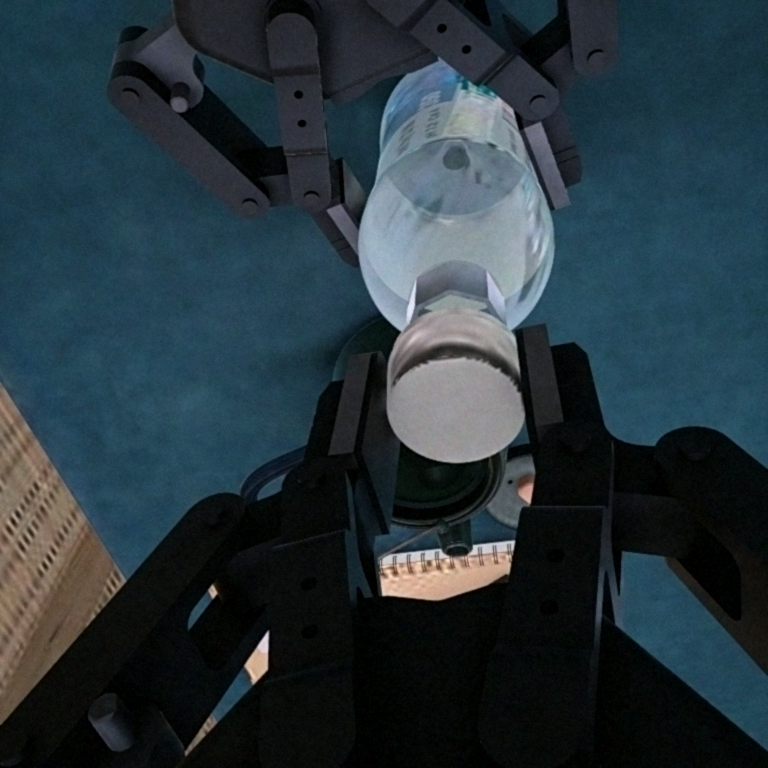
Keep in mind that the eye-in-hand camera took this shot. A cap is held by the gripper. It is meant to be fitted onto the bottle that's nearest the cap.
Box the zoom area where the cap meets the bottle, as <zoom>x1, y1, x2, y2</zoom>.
<zoom>350, 210, 580, 440</zoom>
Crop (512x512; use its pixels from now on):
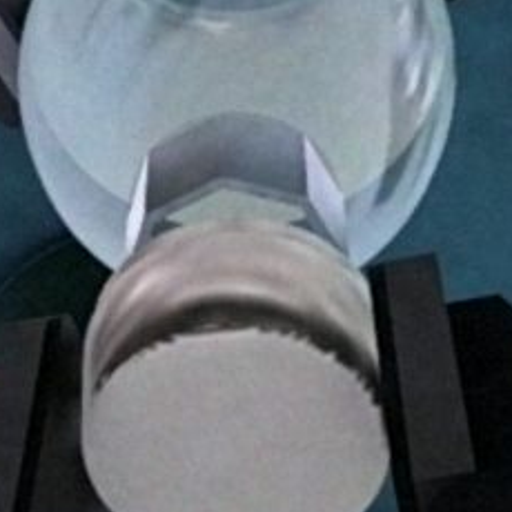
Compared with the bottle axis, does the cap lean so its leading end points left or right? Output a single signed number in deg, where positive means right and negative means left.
0
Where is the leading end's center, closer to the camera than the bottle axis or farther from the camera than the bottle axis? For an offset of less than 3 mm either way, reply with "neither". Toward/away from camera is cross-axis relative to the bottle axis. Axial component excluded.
closer
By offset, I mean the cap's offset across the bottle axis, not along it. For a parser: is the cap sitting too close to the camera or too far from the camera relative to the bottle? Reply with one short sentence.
It is too close to the camera.
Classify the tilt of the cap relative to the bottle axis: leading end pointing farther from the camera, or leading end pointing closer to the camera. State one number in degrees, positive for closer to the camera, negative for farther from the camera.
1
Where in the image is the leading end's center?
(236, 338)
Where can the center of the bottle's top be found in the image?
(234, 276)
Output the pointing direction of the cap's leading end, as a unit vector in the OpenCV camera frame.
[0.06, -0.59, 0.80]
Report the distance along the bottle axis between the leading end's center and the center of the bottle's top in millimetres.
18.1 mm
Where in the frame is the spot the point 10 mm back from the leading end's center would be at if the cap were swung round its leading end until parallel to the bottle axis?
(235, 394)
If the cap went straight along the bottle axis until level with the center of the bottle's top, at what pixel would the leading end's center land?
(236, 247)
